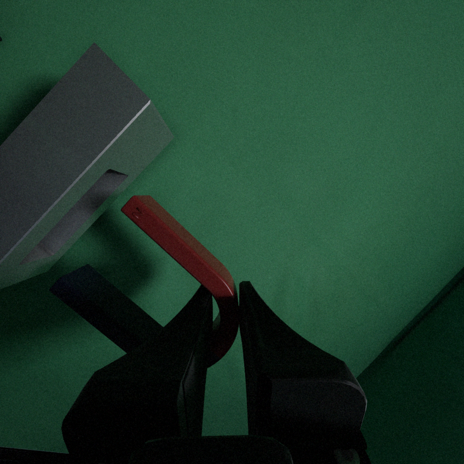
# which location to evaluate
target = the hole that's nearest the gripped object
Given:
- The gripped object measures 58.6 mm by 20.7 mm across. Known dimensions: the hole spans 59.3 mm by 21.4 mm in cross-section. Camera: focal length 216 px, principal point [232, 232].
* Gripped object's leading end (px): [101, 239]
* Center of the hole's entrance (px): [77, 216]
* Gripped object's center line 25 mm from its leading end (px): [141, 274]
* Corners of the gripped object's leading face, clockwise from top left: [132, 194], [150, 194], [77, 273], [45, 289]
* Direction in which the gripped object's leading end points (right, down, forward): [-0.71, -0.69, -0.13]
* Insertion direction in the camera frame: [-0.71, -0.69, -0.13]
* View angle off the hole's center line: 70 degrees

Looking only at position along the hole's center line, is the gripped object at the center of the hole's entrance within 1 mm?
No
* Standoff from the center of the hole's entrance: 16.1 mm
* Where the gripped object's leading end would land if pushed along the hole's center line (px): [74, 215]

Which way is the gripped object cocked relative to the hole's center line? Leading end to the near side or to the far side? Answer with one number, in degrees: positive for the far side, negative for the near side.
0

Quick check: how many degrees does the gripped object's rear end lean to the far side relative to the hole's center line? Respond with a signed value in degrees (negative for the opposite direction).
0

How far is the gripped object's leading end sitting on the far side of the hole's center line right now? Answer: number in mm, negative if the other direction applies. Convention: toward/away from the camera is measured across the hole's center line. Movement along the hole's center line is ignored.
-4.0

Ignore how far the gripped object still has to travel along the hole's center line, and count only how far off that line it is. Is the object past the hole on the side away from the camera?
No

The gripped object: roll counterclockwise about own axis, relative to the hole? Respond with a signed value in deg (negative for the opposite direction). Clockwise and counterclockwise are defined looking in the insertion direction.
4
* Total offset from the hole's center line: 4.1 mm
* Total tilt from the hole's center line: 0 degrees
